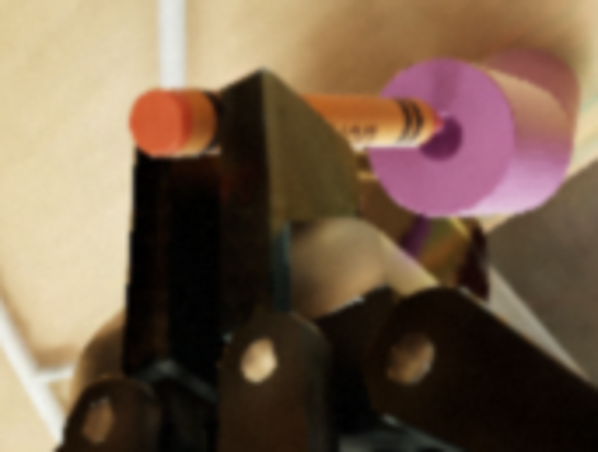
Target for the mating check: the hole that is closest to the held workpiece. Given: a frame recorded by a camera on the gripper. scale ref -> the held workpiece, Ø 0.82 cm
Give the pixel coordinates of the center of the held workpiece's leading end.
(435, 121)
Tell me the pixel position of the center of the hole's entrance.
(439, 137)
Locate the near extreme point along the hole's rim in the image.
(462, 140)
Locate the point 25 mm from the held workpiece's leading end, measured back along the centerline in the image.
(379, 121)
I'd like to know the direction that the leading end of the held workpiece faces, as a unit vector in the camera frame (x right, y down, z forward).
[0.54, 0.01, 0.84]
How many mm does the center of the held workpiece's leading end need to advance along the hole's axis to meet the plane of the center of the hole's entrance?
2.4 mm
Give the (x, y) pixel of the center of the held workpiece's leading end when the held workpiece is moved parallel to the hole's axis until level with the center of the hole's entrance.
(439, 122)
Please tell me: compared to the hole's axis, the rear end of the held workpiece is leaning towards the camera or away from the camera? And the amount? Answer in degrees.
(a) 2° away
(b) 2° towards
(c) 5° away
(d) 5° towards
a
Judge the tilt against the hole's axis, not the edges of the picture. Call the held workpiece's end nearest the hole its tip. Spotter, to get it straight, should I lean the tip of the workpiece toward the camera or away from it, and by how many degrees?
Away from the camera, 2°
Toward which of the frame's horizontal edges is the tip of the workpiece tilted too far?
Toward the top edge
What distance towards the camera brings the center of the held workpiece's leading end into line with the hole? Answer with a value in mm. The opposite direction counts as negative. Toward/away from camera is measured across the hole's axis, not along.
0.4
